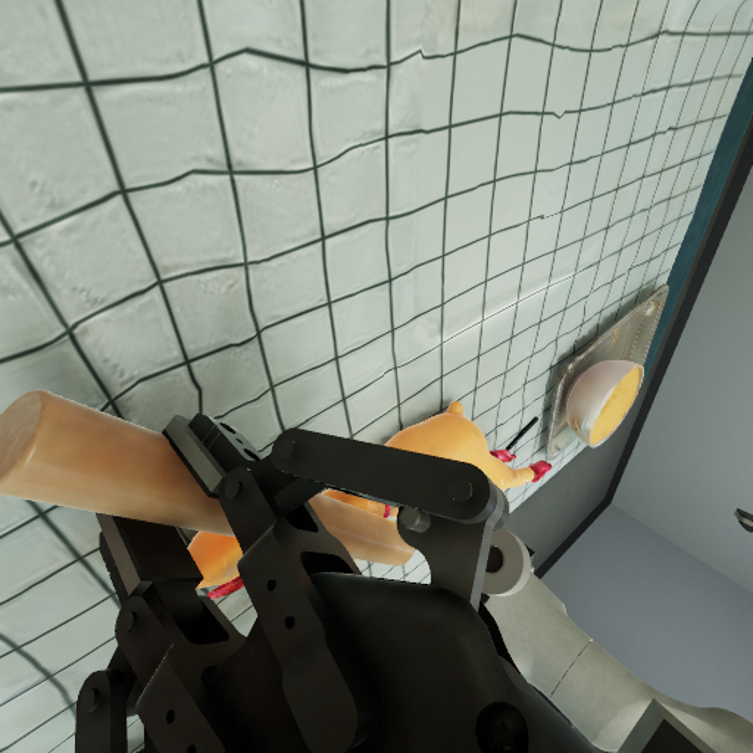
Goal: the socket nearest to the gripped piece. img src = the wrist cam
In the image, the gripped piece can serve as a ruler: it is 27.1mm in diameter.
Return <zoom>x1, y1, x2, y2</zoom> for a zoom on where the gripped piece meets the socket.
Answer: <zoom>270, 400, 530, 660</zoom>
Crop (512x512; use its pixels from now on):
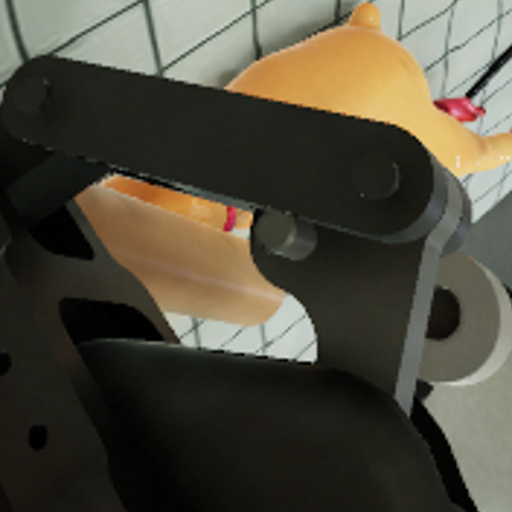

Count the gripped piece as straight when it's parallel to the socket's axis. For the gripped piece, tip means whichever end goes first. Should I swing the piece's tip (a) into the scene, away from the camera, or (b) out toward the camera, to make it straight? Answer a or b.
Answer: b

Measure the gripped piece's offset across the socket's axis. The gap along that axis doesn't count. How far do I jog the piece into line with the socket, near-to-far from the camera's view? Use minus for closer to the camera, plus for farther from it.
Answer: +6.7 mm

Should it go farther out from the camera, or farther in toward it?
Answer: Farther out from the camera, 6.7 mm.
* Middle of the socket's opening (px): (434, 311)
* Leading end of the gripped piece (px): (251, 284)
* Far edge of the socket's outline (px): (409, 304)
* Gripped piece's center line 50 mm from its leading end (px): (182, 265)
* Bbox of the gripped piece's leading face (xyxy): [216, 244, 287, 326]
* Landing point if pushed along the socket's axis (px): (442, 336)
